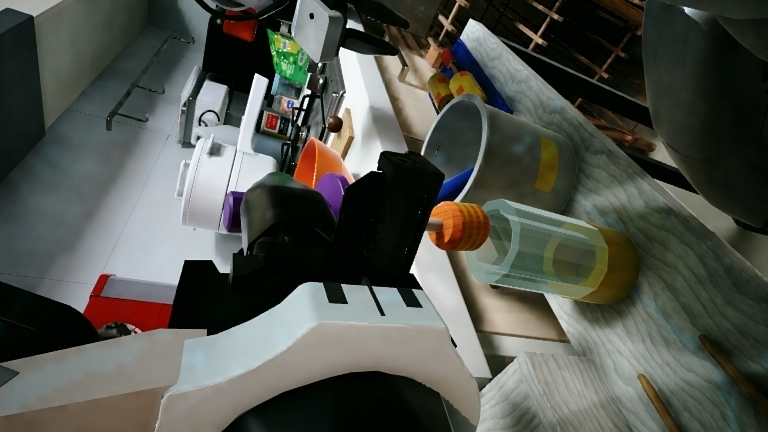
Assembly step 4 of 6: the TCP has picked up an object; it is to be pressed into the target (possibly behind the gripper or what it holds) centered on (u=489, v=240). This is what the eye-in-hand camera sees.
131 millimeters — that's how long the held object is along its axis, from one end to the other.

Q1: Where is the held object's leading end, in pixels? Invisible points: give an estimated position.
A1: [476, 227]
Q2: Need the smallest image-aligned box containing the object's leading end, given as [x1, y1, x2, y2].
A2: [461, 207, 491, 248]
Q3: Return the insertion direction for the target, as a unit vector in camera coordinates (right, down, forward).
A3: [0.91, 0.20, 0.37]
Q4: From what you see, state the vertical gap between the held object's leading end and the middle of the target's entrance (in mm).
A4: 6.5 mm
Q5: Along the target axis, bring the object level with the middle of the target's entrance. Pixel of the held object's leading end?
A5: [485, 230]
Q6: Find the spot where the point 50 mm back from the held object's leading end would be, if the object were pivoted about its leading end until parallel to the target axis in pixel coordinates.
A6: [395, 208]
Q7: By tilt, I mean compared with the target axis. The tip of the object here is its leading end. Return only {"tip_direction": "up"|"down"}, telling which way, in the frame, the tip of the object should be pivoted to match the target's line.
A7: {"tip_direction": "down"}
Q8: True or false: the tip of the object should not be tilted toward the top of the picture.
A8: True
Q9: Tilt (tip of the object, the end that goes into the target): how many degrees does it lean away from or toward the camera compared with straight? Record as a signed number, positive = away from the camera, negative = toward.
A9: 10°
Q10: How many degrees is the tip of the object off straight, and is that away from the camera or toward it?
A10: 10°, away from the camera
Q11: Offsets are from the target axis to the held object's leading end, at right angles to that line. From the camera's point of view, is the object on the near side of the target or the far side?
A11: The far side.
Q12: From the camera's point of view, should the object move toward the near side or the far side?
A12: Toward the near side.
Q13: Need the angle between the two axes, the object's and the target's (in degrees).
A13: 12°
